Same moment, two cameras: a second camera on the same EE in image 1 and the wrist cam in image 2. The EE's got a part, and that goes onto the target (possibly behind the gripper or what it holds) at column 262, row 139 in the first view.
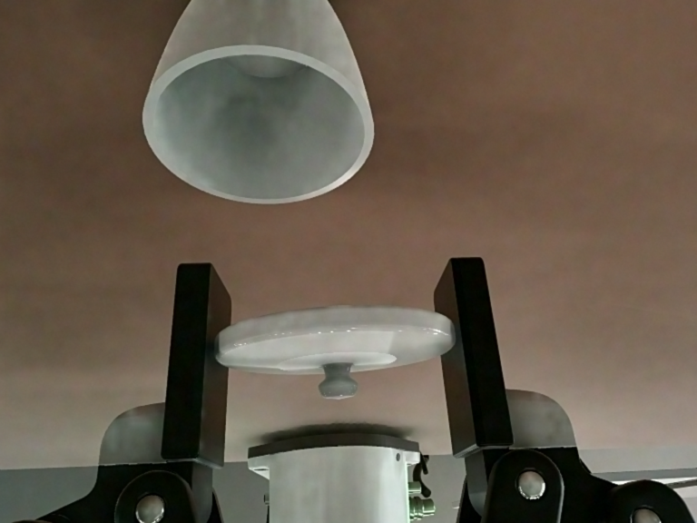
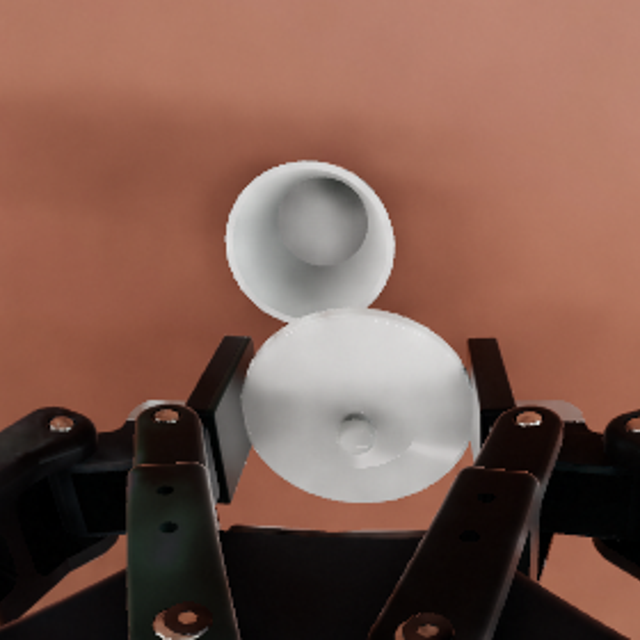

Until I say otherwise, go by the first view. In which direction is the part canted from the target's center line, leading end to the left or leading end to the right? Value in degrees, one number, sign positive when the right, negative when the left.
-1
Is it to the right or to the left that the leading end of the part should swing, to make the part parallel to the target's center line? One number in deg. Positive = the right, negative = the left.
+1
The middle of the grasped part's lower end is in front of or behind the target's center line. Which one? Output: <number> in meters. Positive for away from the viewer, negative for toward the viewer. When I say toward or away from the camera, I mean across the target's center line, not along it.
+0.0301
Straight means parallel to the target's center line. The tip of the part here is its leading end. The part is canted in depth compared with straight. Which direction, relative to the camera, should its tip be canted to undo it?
Away from the camera
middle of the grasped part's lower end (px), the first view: (335, 335)
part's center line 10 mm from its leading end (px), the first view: (338, 382)
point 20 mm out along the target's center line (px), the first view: (260, 228)
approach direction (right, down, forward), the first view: [-0.06, -0.88, 0.47]
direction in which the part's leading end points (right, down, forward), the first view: [-0.07, -0.94, 0.34]
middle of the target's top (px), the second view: (309, 246)
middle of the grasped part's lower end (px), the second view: (358, 407)
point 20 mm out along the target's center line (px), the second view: (297, 266)
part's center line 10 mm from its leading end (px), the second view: (356, 433)
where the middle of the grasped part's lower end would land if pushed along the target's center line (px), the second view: (364, 359)
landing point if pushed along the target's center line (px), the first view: (329, 223)
